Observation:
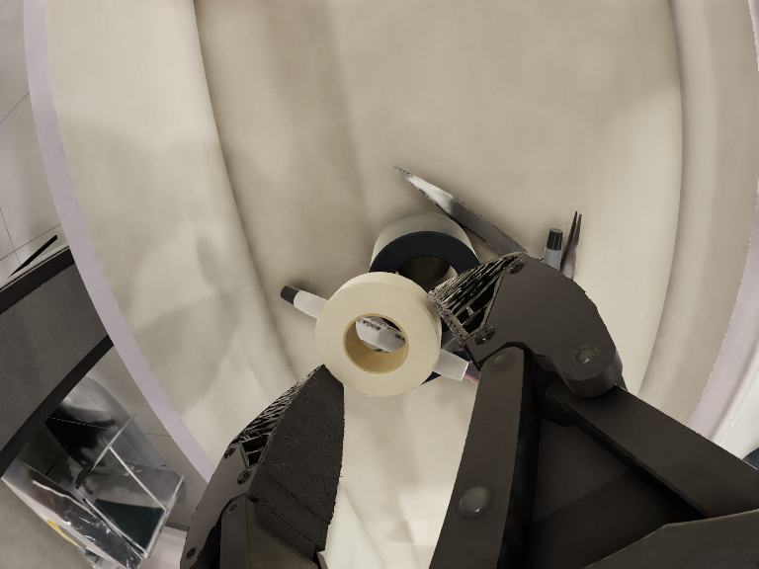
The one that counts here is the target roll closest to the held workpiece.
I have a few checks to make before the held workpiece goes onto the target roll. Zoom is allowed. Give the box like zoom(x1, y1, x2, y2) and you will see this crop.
zoom(160, 130, 530, 500)
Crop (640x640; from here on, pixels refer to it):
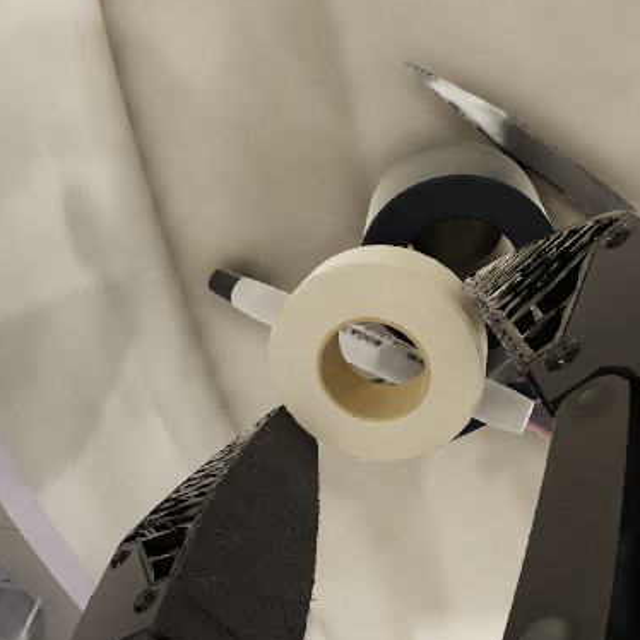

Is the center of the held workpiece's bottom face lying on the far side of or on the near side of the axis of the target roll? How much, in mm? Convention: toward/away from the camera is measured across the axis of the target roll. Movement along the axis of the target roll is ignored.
far side, 6.0 mm

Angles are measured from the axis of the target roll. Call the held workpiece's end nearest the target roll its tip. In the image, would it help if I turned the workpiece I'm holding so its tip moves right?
No

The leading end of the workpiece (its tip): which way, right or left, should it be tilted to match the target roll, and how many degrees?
Left, 7°

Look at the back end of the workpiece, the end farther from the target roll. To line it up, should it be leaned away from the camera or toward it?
Away

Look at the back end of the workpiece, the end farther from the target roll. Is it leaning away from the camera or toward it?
Toward it

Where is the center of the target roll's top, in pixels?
[460, 274]

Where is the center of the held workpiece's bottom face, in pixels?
[386, 341]

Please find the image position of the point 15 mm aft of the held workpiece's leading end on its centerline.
[373, 369]

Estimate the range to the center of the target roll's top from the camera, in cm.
16.4 cm

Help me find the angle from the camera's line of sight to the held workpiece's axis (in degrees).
26 degrees

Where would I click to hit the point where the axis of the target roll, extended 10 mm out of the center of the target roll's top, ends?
[461, 292]

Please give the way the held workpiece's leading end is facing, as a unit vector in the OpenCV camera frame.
[0.19, -0.28, 0.94]

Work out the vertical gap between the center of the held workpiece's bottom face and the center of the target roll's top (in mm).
23.5 mm

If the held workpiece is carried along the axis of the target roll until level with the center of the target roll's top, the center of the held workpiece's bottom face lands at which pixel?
[391, 293]
